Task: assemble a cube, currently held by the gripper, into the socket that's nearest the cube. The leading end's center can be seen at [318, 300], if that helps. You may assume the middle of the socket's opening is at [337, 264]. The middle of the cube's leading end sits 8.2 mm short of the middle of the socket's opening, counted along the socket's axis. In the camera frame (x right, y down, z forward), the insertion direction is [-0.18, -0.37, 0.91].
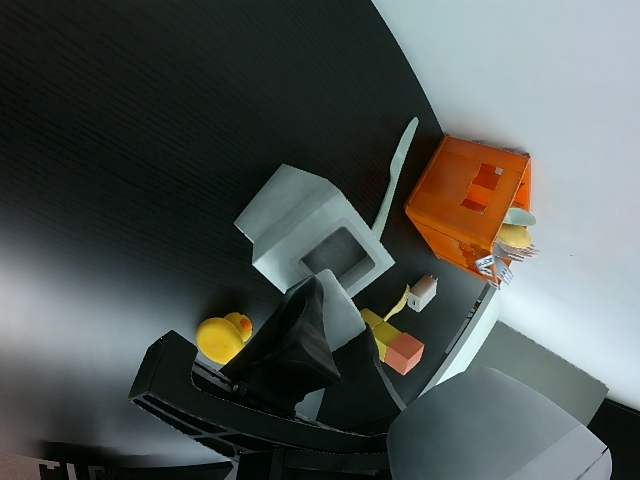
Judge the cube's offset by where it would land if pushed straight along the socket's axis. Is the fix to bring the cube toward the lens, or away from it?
Toward the lens, 13.5 mm.

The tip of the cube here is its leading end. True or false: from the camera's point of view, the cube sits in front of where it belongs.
False

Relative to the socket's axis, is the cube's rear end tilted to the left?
No

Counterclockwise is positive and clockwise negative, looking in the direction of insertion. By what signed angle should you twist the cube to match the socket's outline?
+7°

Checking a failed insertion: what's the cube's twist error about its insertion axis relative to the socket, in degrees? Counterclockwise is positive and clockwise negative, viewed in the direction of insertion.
-7°

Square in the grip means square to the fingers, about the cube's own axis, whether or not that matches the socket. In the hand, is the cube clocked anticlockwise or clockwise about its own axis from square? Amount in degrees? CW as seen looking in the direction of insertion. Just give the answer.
9° clockwise
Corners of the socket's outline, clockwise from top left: [295, 263], [343, 223], [377, 265], [332, 300]
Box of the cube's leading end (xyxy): [280, 265, 354, 332]
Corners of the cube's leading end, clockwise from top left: [280, 296], [327, 265], [354, 303], [311, 332]
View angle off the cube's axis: 34°
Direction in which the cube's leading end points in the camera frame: [-0.23, -0.32, 0.92]
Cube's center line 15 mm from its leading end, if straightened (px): [323, 315]
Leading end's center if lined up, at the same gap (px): [341, 270]
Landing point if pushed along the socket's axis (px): [316, 293]
